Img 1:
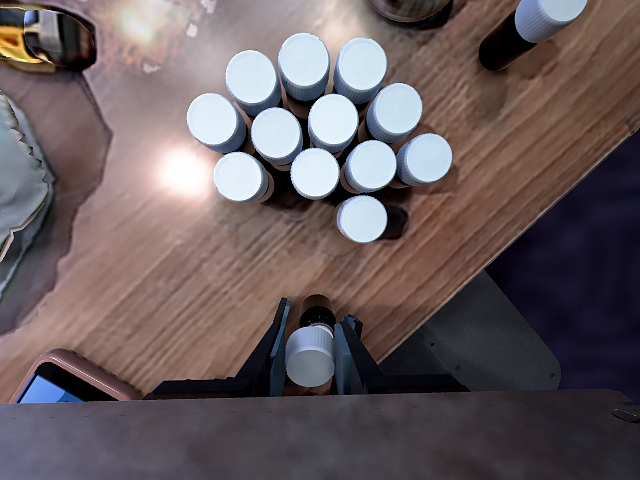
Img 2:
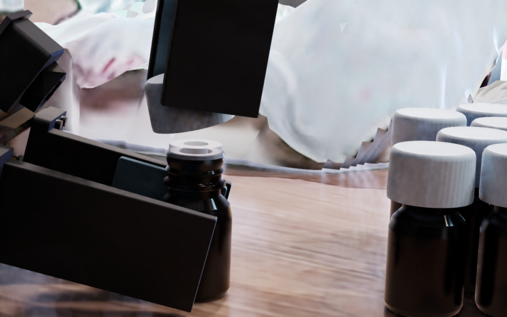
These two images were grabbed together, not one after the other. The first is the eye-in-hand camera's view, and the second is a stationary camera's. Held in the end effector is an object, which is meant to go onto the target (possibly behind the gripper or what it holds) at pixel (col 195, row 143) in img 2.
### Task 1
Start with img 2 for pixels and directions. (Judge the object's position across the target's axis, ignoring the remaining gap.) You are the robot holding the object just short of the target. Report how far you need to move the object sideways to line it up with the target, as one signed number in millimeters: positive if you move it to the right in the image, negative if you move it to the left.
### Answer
+1 mm
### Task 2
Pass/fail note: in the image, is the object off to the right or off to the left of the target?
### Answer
Off to the left
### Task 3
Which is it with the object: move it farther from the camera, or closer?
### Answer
Move it closer to the camera, 5 mm.
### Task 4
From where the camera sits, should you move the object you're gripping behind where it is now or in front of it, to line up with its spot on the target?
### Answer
In front
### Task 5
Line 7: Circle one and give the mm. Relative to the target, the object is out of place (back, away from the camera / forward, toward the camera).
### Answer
Back, away from the camera, 5 mm
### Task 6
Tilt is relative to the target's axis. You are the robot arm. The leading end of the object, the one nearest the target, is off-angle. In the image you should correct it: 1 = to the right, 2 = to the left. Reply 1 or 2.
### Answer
2
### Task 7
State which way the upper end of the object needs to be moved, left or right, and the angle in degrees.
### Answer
Right, 12.7 degrees
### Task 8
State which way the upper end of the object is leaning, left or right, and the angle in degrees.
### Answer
Left, 12.7 degrees
